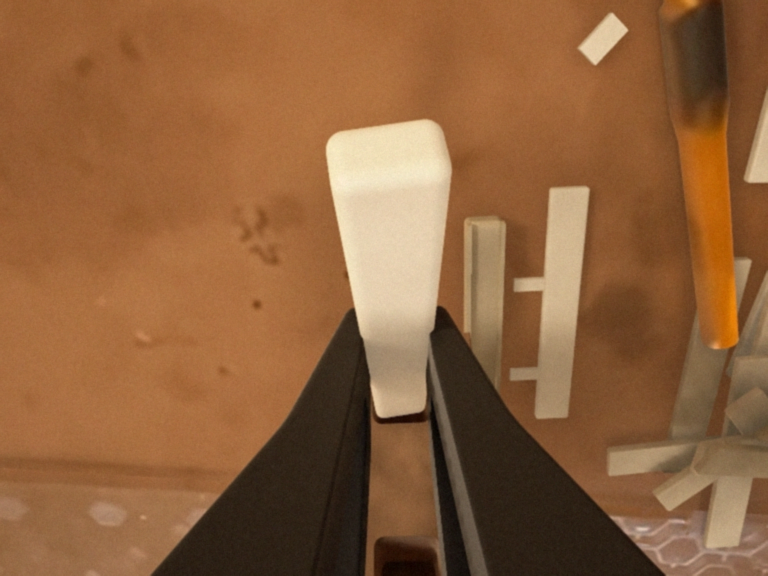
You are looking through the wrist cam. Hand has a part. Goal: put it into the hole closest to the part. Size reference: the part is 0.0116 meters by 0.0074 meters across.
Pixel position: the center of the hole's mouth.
[401, 403]
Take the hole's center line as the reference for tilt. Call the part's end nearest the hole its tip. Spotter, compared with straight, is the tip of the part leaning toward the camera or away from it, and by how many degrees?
Away from the camera, 7.6°
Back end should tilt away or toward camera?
away
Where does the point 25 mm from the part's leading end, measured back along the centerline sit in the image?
[397, 368]
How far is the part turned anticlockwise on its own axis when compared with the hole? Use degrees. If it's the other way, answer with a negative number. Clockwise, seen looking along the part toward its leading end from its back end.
+7.2
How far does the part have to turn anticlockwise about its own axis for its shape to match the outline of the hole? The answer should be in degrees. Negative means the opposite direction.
-7.2
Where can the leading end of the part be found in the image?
[399, 401]
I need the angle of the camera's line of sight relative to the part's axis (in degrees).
14.7
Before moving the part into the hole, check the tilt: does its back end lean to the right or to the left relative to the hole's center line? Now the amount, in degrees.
0.2 degrees right
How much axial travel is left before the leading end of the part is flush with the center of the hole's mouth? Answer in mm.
0.8 mm
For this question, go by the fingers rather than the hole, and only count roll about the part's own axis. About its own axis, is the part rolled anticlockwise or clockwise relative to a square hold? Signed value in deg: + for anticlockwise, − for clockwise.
+7.7
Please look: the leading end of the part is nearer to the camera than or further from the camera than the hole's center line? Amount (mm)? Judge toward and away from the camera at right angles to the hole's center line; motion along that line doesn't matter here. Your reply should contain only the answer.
0.3 mm further
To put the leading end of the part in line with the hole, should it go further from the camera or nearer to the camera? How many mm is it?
0.3 mm nearer
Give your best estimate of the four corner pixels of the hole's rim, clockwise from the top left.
[372, 386], [428, 384], [431, 422], [372, 424]
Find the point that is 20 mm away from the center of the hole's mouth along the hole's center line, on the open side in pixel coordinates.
[399, 367]
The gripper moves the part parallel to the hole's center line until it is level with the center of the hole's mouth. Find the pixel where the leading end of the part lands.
[399, 402]
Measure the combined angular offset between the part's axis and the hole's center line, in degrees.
7.6
